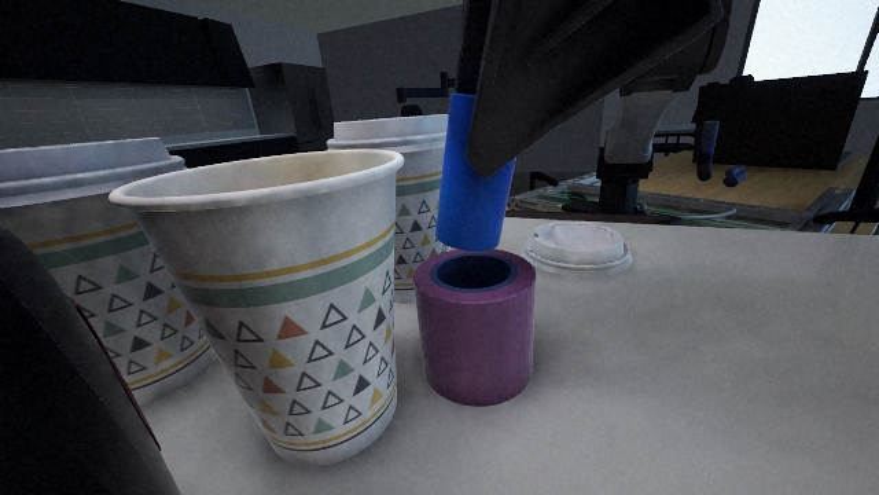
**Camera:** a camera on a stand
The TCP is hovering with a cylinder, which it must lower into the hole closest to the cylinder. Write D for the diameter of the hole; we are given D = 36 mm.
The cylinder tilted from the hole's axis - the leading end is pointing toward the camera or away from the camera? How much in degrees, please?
away, 2°

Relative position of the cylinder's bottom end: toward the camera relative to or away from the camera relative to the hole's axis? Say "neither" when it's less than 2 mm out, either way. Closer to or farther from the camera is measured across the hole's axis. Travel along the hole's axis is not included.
neither
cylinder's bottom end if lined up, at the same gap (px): [472, 237]

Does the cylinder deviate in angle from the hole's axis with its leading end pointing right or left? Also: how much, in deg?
left, 11°

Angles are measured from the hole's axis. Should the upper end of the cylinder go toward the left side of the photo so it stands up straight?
Yes
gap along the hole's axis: 17 mm
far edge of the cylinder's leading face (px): [466, 226]
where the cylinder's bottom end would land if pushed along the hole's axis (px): [468, 271]
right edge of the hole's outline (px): [511, 269]
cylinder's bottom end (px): [467, 238]
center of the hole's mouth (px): [473, 270]
